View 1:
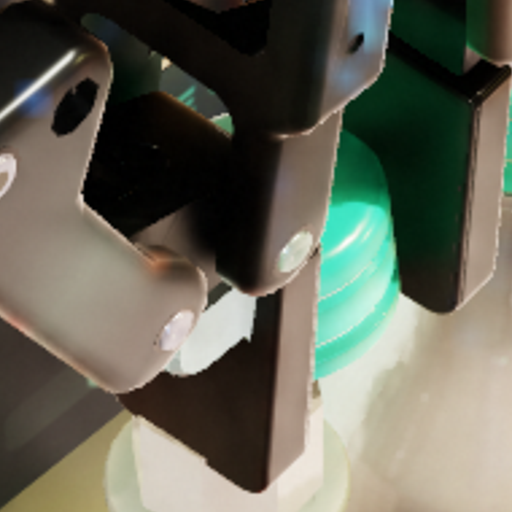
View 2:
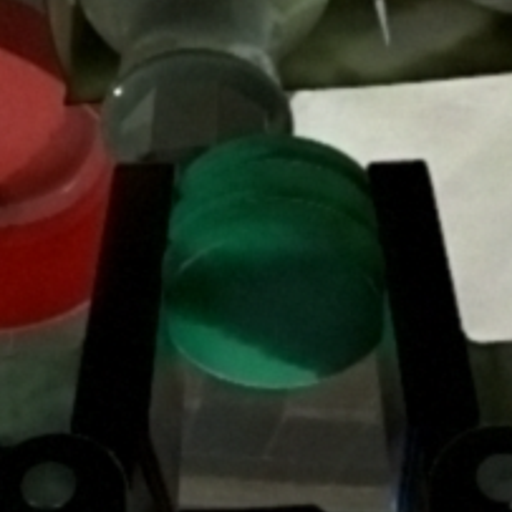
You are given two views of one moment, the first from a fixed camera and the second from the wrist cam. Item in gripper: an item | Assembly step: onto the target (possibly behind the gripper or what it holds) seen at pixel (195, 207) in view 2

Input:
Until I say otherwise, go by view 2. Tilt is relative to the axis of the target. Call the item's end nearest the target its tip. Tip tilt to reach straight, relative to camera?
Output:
4.0° toward the camera.

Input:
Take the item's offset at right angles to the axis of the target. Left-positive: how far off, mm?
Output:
-9.6 mm

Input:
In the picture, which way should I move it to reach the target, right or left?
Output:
left

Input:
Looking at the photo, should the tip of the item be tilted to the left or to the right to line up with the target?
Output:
To the left.

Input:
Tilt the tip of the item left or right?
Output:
Left

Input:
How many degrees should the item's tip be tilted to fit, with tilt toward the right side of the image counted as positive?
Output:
-4.0°

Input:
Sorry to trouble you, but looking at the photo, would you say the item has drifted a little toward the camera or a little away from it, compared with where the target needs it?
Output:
toward
